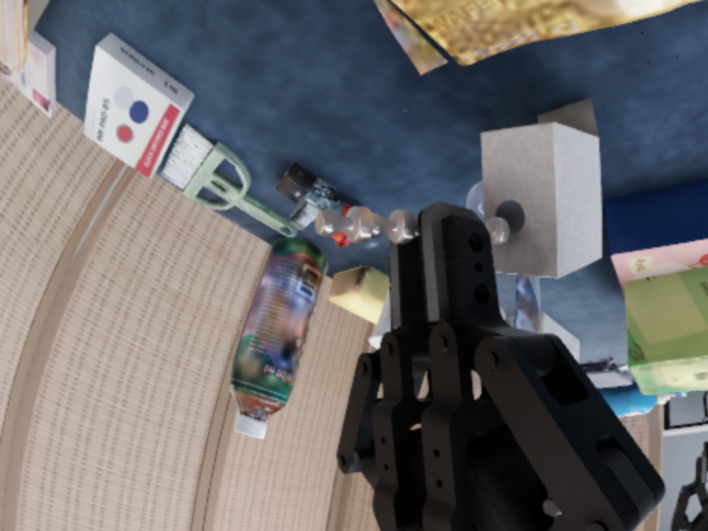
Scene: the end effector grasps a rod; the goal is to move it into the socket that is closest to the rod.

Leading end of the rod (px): [500, 231]
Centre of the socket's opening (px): [509, 217]
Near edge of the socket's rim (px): [524, 214]
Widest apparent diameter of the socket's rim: 35 px
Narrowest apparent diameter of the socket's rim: 29 px
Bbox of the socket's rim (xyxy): [495, 199, 524, 234]
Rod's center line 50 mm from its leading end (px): [399, 226]
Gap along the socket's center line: 3 mm
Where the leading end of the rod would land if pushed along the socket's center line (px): [503, 230]

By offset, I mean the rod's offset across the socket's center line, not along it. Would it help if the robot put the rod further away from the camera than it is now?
No

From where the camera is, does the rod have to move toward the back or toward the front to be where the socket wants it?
front

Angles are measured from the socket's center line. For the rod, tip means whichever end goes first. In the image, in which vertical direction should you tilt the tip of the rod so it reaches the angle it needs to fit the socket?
Up

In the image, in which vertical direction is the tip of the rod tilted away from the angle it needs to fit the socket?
Down

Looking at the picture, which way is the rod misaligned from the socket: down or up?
Down

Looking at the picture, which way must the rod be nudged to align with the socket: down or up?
Up

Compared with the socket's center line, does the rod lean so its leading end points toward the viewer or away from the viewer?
Toward

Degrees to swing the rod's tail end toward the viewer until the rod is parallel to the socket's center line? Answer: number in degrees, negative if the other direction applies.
6
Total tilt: 9°
